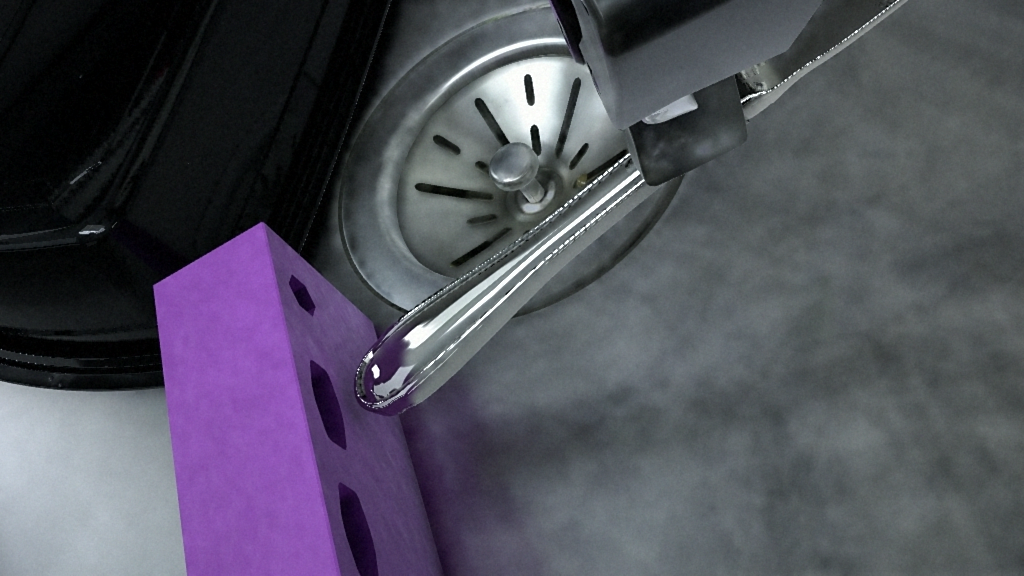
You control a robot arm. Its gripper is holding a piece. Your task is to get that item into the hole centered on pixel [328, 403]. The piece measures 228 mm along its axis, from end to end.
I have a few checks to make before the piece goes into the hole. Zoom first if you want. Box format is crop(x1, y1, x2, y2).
crop(240, 80, 700, 540)
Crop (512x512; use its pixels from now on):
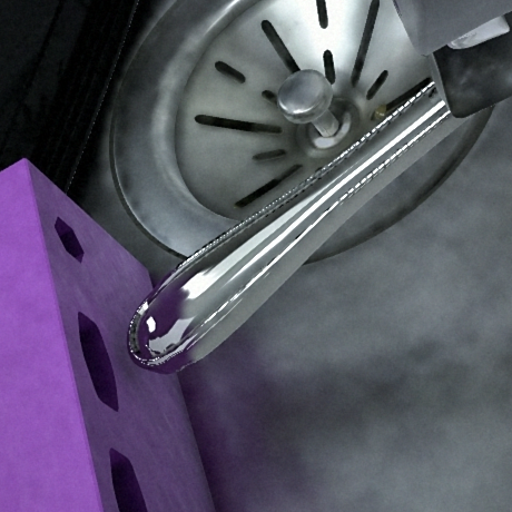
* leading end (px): [136, 353]
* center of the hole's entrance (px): [97, 360]
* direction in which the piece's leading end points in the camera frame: [-0.71, 0.57, 0.41]
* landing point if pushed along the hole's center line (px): [125, 360]
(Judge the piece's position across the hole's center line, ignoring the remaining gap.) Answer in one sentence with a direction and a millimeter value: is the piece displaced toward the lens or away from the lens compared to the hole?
It is displaced 14.5 mm away from the lens.
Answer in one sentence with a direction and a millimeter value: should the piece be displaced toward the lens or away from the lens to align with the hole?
It should be displaced 14.5 mm toward the lens.
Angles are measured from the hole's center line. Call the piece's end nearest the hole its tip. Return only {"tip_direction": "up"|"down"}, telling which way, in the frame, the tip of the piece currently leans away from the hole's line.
{"tip_direction": "down"}
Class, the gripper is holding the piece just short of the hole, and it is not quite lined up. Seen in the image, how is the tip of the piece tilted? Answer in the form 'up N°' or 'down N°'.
down 9°
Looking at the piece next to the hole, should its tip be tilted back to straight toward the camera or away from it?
Its tip should be tilted back toward the camera.
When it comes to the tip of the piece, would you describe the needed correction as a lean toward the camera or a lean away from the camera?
Toward
